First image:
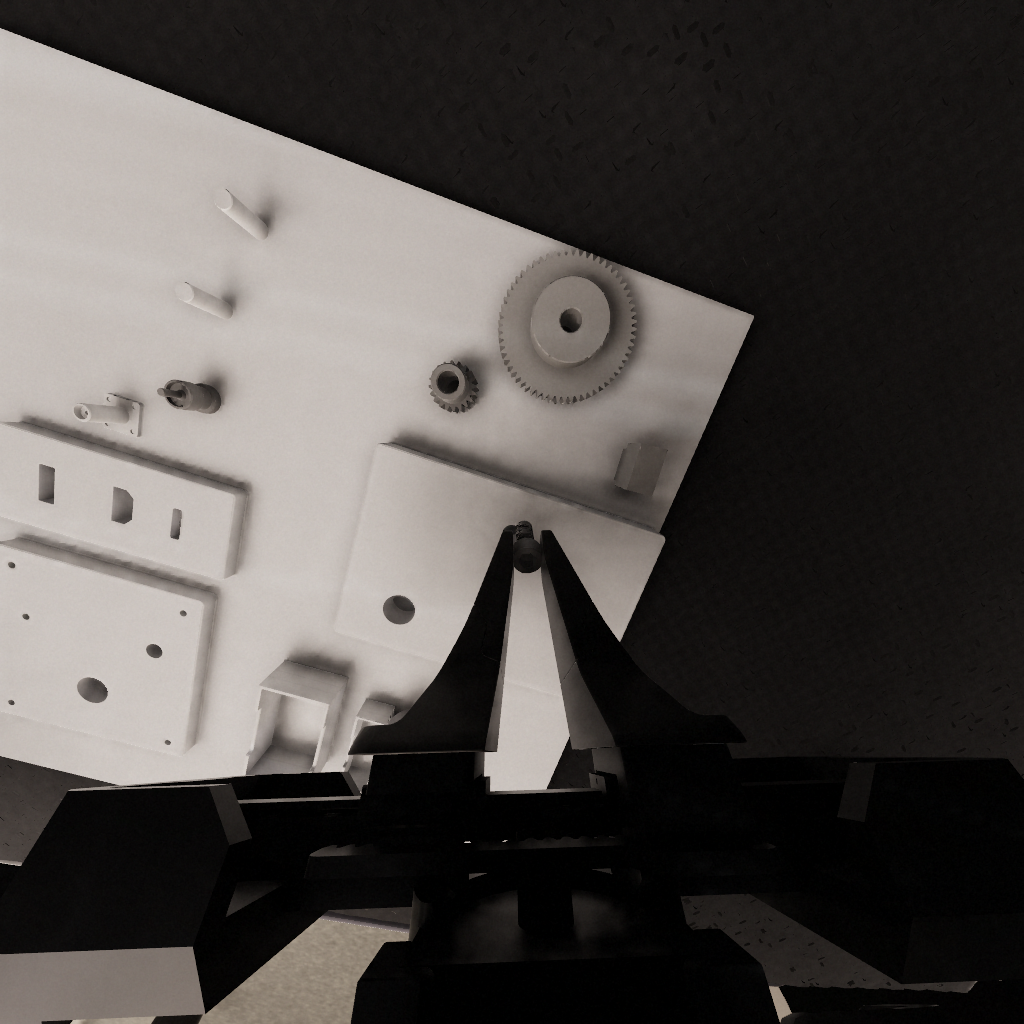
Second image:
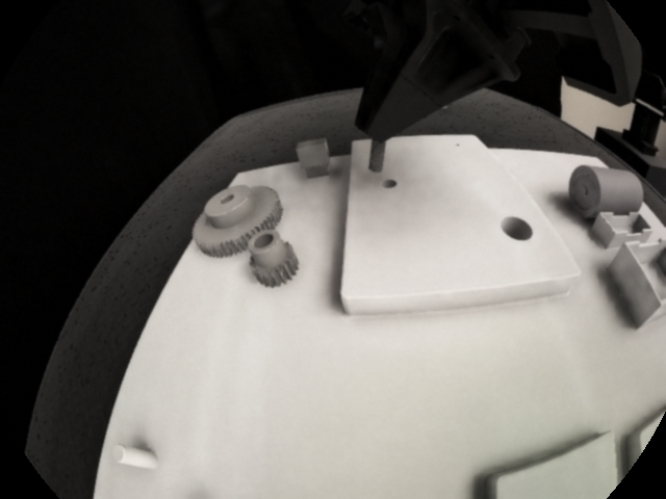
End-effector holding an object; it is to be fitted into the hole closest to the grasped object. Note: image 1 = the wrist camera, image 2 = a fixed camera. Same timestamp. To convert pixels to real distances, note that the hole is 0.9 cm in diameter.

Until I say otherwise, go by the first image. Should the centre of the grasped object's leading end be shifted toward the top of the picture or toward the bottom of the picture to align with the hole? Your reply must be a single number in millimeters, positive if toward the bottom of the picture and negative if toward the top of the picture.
5.3
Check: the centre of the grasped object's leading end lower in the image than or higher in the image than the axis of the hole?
Higher
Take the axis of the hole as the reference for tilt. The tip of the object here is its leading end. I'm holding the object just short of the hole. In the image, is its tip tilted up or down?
Up
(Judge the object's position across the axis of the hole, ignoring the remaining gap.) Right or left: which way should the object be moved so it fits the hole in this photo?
left
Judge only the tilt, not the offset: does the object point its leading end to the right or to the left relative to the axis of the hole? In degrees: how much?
Left, 1 deg
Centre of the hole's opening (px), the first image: [511, 533]
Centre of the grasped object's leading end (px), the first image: [523, 527]
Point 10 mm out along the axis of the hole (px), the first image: [511, 539]
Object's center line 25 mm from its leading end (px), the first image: [527, 556]
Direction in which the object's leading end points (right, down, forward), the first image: [-0.02, -0.42, 0.91]
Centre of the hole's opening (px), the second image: [388, 183]
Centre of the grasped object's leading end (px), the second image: [375, 169]
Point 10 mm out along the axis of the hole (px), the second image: [387, 167]
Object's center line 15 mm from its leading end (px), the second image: [378, 144]
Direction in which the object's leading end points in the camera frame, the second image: [-0.04, 0.76, 0.64]
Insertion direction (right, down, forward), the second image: [0.18, 0.70, 0.69]
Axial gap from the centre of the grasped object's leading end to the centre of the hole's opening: 7.4 mm
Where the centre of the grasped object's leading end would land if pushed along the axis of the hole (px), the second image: [376, 181]
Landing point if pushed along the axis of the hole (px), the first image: [523, 523]
